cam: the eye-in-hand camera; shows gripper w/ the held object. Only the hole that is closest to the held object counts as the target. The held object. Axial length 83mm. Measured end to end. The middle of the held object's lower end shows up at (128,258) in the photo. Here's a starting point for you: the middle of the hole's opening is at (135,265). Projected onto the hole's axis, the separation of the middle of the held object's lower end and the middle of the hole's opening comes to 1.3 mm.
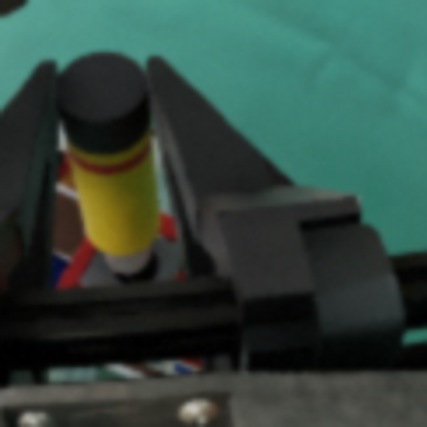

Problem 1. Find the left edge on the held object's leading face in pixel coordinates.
(108,261)

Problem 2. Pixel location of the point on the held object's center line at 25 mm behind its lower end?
(121,216)

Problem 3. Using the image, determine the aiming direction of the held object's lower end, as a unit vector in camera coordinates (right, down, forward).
[0.05, 0.67, 0.74]

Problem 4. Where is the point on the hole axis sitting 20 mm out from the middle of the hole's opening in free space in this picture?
(131,236)

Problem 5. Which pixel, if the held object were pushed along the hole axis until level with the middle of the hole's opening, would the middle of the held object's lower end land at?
(128,260)

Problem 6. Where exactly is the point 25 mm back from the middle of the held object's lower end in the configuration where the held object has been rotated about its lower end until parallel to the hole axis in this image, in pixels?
(122,219)

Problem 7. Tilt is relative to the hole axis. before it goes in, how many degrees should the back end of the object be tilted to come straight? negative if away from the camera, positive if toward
+3°

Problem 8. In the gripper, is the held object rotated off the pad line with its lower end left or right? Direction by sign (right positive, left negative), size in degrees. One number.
2

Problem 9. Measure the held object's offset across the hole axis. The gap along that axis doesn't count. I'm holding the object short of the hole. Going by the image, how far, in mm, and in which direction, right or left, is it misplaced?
2.0 mm, left

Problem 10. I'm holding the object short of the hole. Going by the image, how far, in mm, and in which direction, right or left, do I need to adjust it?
2.0 mm, right
